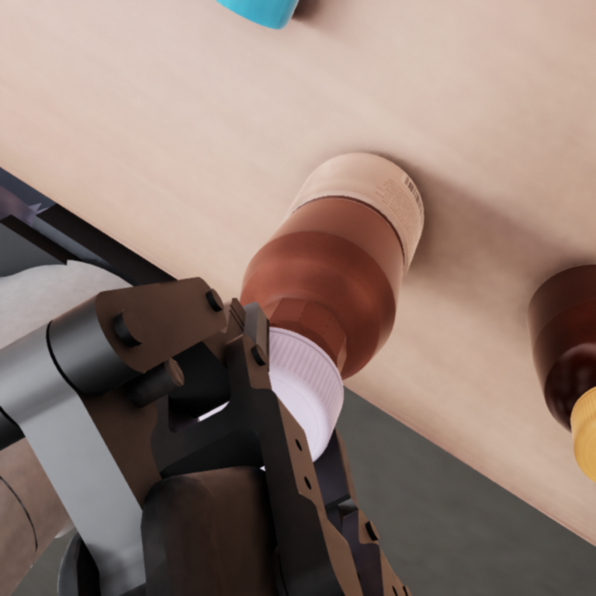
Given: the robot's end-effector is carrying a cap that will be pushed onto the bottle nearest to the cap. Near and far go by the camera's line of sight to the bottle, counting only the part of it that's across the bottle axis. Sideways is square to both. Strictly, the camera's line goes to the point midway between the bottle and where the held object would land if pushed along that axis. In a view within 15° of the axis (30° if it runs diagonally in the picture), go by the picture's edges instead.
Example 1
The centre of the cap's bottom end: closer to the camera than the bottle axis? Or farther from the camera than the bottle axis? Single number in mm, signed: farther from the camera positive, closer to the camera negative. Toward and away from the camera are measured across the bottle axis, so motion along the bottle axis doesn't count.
-6
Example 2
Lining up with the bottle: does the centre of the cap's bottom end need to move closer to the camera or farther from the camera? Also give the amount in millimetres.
farther, 6 mm
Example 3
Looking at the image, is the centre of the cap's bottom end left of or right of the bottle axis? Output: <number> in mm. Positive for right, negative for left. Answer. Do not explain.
0
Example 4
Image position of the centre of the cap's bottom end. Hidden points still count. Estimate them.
(279, 381)
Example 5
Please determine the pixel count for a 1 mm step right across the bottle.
3.0
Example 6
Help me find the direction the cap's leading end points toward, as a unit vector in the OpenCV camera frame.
[0.26, -0.48, 0.84]
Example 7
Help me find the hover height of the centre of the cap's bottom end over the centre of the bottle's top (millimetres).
17 mm
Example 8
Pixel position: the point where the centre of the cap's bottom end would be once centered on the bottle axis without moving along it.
(272, 394)
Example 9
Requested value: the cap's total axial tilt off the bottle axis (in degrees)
1°
